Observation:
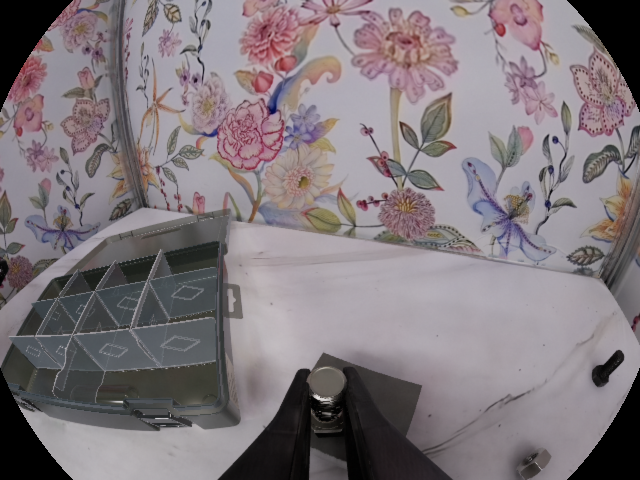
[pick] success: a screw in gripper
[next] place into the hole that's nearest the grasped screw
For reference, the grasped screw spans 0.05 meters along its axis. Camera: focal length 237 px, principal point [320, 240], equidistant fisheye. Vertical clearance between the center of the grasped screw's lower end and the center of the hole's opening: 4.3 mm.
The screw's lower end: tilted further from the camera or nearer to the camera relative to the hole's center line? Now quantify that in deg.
4 degrees further
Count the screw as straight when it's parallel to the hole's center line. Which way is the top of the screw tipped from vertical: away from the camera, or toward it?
toward
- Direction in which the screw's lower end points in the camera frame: [0.02, 0.83, 0.56]
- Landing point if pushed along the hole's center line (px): [326, 415]
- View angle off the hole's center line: 17 degrees
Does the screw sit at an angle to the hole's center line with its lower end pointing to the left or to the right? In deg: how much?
1 degree left
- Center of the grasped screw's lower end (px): [326, 413]
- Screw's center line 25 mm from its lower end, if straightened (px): [325, 397]
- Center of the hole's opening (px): [331, 415]
